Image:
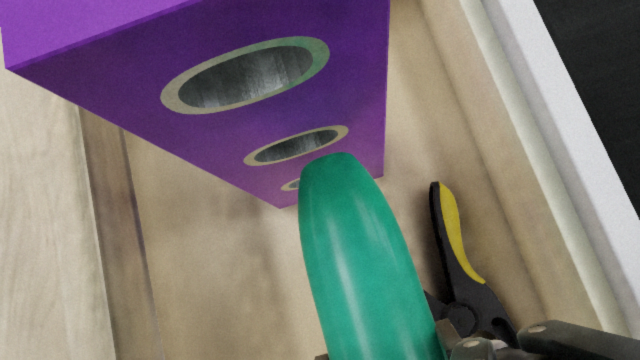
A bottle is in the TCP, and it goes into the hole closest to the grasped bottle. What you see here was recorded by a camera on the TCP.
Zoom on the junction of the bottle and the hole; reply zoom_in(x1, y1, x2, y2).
zoom_in(150, 30, 480, 360)
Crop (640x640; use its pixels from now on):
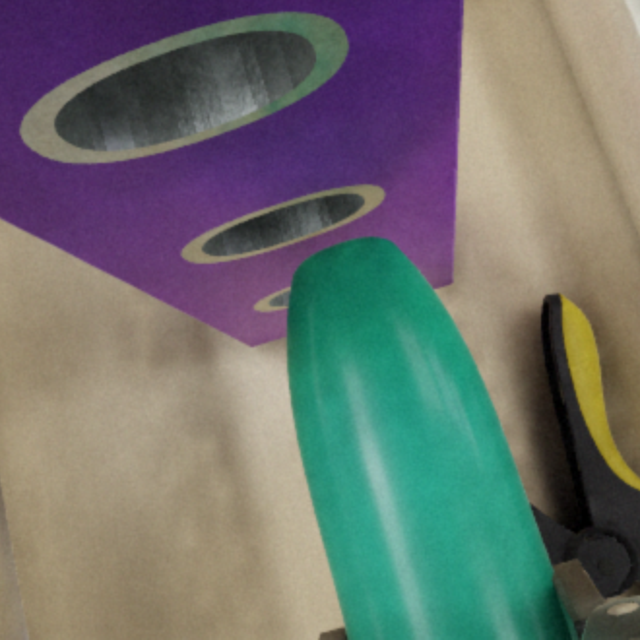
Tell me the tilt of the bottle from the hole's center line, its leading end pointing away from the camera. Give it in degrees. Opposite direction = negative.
11
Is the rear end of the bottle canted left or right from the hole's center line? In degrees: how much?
left, 1 degree
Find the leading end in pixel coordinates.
(340, 251)
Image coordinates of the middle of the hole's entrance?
(283, 226)
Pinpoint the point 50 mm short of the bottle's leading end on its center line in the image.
(396, 436)
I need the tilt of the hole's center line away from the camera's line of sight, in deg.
71 degrees
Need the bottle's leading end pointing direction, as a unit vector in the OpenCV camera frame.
[-0.25, -0.87, 0.42]
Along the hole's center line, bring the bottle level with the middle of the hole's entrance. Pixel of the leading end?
(329, 214)
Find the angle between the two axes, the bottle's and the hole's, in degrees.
11 degrees
